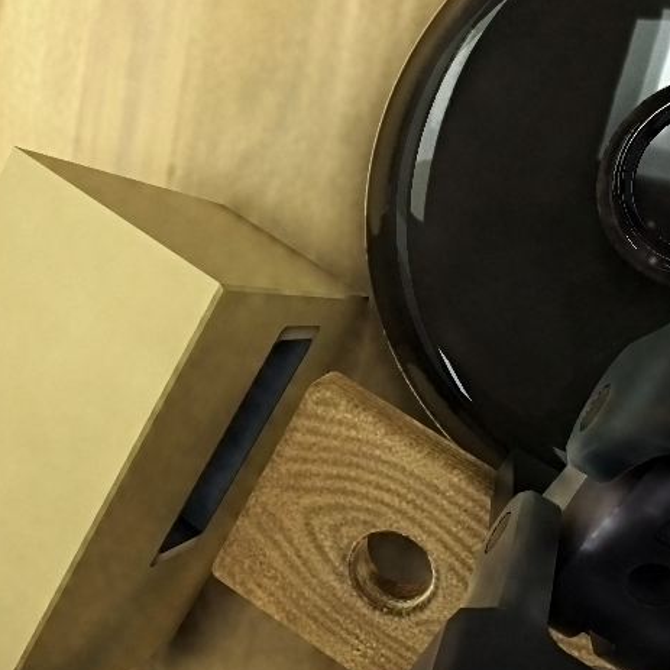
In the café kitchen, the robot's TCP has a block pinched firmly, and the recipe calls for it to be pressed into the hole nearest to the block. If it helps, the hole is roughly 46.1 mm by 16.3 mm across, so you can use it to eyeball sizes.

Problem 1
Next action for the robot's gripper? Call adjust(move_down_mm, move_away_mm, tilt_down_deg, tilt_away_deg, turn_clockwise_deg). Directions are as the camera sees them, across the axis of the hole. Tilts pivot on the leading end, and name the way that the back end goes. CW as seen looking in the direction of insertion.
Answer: adjust(-0.3, 11.2, 3, -5, 6)

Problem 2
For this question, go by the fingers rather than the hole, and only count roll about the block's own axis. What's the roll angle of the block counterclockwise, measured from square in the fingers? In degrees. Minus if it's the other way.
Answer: 5
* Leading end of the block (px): (268, 471)
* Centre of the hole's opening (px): (236, 445)
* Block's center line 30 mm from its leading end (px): (421, 571)
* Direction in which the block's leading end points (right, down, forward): [-0.84, -0.52, 0.17]
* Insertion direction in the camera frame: [-0.80, -0.54, 0.26]
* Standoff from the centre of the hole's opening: 11 mm
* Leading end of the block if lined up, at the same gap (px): (282, 478)
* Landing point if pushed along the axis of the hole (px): (219, 435)
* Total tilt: 6 deg
